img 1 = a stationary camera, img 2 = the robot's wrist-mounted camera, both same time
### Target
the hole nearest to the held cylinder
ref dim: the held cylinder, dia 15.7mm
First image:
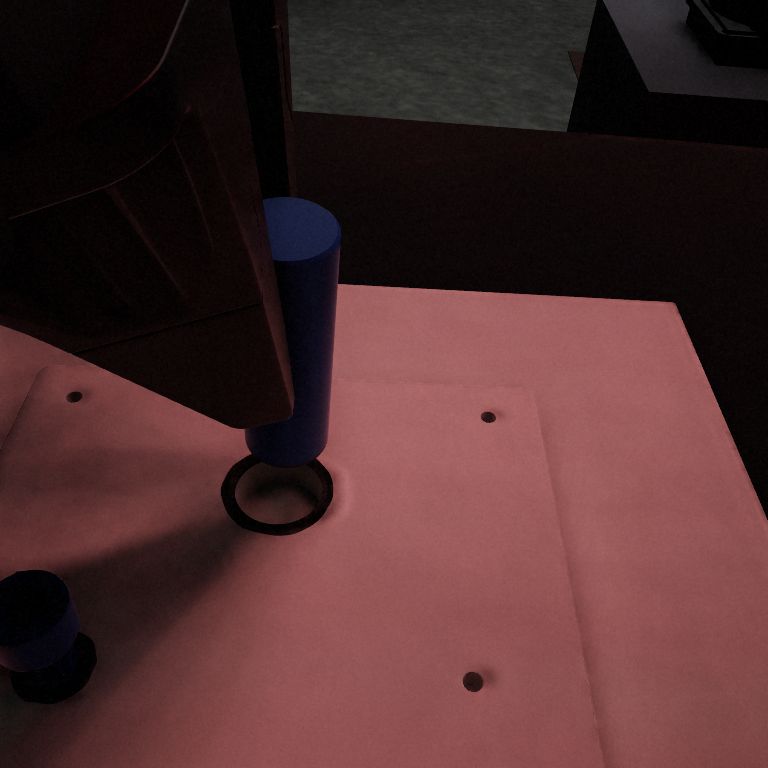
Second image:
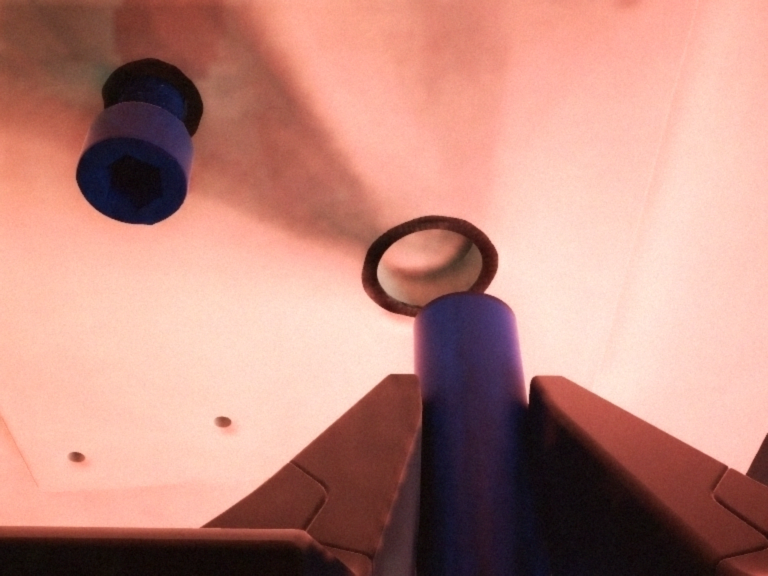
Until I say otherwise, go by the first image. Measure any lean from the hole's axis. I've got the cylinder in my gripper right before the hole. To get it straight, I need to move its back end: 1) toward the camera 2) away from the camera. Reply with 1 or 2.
2

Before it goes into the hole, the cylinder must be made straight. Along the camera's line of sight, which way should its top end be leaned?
Away from the camera

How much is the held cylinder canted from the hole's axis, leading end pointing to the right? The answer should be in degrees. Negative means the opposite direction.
-1.1

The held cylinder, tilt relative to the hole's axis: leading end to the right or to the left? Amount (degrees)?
1.1° left

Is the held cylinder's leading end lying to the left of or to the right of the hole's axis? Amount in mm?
2 mm right

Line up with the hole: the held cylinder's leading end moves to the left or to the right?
Left

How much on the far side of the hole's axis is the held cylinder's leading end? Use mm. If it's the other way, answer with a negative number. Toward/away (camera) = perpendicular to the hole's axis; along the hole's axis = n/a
+4

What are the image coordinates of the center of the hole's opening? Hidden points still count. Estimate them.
(278, 488)

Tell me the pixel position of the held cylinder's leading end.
(286, 435)

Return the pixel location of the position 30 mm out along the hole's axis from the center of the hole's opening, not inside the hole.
(273, 377)

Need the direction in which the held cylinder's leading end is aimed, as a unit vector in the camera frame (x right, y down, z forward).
[-0.09, 0.66, 0.75]

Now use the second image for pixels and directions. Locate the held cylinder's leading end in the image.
(464, 325)

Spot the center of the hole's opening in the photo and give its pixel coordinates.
(430, 270)

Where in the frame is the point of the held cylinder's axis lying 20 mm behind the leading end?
(472, 434)

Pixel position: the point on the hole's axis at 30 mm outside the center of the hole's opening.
(457, 419)

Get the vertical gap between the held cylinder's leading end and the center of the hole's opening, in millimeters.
11

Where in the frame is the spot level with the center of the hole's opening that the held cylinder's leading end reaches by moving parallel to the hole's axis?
(454, 275)

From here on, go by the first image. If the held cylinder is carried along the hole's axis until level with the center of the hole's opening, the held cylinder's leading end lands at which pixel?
(288, 473)

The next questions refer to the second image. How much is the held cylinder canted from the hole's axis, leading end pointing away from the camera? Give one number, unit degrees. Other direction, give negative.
-0.8

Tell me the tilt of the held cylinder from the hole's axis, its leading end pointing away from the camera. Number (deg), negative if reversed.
-0.8
